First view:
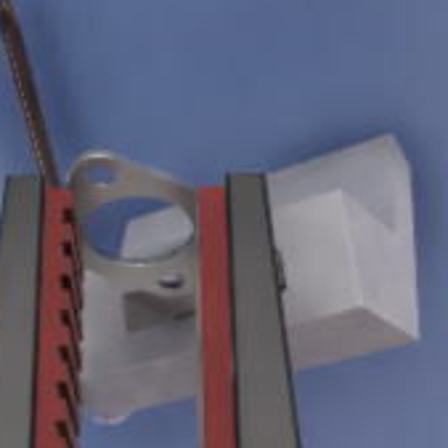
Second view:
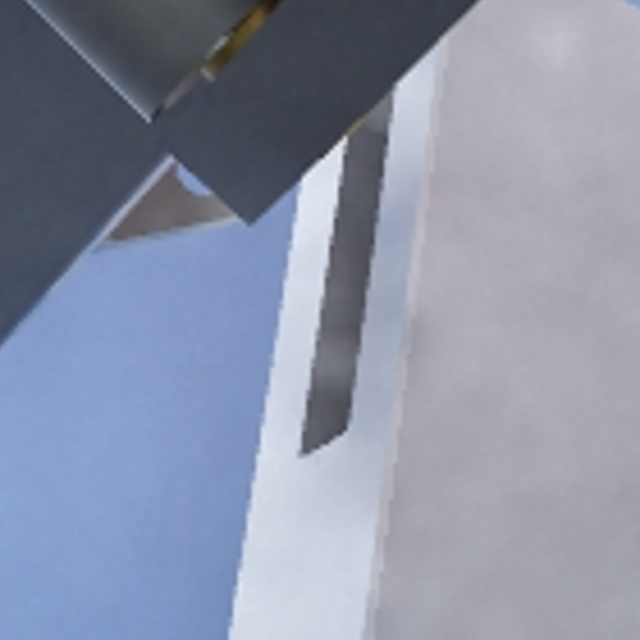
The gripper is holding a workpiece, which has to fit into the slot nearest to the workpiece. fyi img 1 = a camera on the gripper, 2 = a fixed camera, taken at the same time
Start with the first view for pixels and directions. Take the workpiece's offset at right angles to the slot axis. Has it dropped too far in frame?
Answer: Yes

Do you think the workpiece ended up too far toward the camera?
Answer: Yes

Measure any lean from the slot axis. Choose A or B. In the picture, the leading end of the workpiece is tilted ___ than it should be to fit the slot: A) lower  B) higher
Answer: A

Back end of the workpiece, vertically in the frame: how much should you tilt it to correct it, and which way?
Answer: 19°, down

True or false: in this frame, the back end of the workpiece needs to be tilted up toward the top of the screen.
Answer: False
